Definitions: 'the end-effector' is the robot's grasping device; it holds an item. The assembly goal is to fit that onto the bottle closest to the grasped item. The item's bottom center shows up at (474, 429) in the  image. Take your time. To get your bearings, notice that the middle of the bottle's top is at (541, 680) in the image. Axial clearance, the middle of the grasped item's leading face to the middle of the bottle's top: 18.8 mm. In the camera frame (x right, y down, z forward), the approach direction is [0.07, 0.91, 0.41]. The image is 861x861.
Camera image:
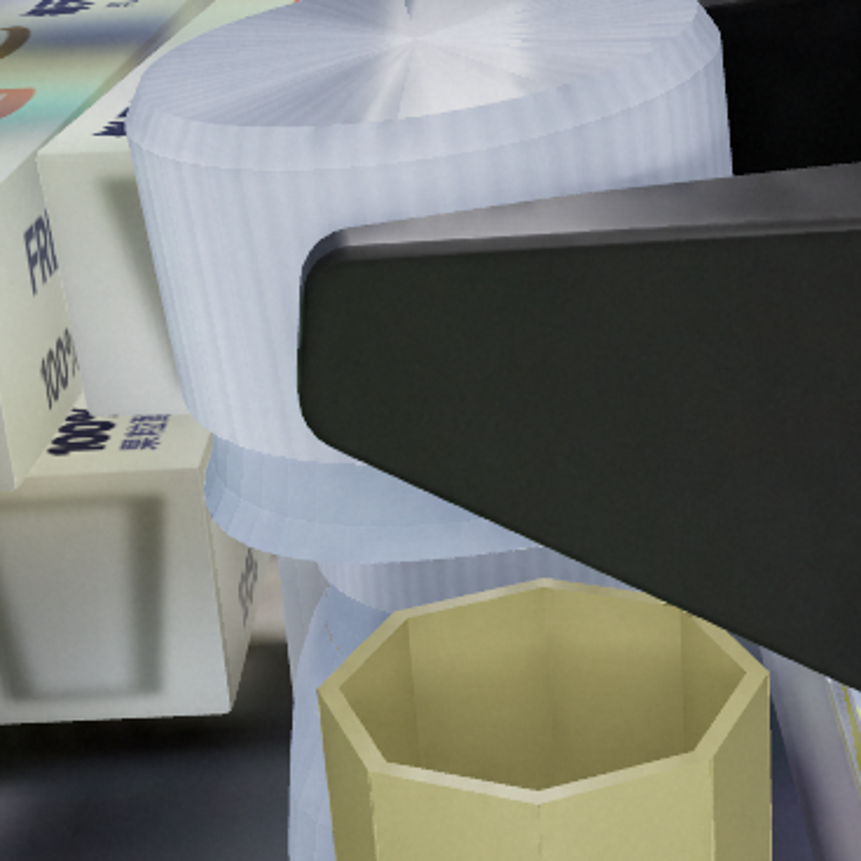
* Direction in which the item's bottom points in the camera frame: [0.14, 0.89, 0.43]
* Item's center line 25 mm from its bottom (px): (419, 60)
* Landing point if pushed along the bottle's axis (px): (492, 676)
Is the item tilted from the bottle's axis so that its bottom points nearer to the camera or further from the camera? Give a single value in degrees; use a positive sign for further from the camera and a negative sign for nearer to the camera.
1
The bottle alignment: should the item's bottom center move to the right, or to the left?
Right
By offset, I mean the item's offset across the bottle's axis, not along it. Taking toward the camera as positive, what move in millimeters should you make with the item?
1.0 mm
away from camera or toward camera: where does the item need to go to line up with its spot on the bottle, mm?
toward camera, 1.0 mm
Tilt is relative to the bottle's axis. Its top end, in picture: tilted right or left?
left
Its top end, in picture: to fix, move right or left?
right
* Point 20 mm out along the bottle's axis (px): (524, 414)
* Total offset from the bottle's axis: 3.5 mm
